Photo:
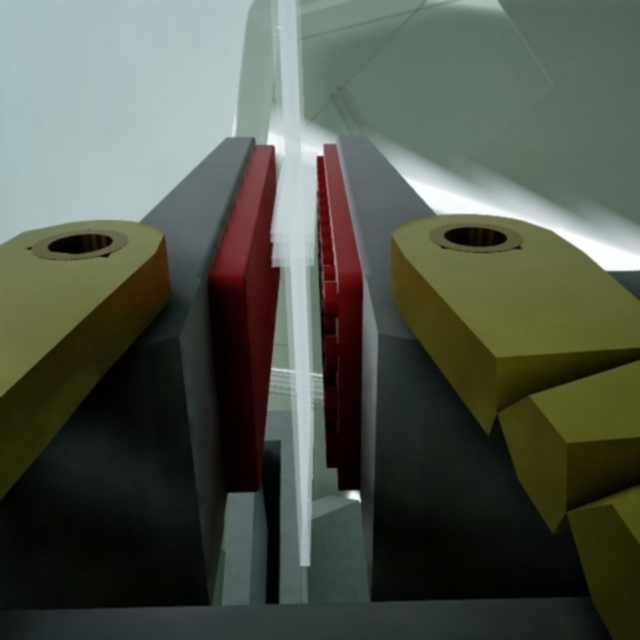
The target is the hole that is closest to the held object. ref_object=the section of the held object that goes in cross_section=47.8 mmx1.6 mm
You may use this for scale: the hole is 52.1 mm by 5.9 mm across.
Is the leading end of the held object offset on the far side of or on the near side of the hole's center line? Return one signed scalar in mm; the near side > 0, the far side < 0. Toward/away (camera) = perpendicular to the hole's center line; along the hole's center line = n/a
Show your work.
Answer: Leading end at (308, 476), hole at (266, 530)
Gap along the axis ≈ 20.1 mm
Pushed straight in, it lands at (312, 538)
Its miss has a component of 13.1 px to the near side
Scale that way ≈ 3.97 px/mm
Offset = 13.1 / 3.97 = 3.3 mm
Answer: 3.3
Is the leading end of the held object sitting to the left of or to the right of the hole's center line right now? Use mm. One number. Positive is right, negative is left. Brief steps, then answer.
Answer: Leading end at (308, 476), hole at (266, 530)
Gap along the axis ≈ 20.1 mm
Pushed straight in, it lands at (312, 538)
Its miss has a component of 44.9 px right
Scale that way ≈ 4.68 px/mm
Offset = 44.9 / 4.68 = 9.6 mm
Answer: 9.6
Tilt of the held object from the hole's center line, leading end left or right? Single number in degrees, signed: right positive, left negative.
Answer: -1
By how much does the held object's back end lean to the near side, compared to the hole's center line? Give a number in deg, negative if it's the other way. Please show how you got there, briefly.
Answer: If it were straight, the held object would be seen about 40° from end-on
It's seen about 51° from end-on
Its back end leans 51 - 40 = 11° to the far side, so its leading end points to the near side
Answer: -11
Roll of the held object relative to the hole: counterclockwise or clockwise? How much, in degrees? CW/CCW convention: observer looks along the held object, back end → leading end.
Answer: clockwise, 2°
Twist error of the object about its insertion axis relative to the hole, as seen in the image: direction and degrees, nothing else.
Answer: clockwise 2°
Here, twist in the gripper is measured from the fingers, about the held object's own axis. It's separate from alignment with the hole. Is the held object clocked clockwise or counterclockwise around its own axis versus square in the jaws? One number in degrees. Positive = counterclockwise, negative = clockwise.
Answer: -1
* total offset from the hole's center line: 10.1 mm
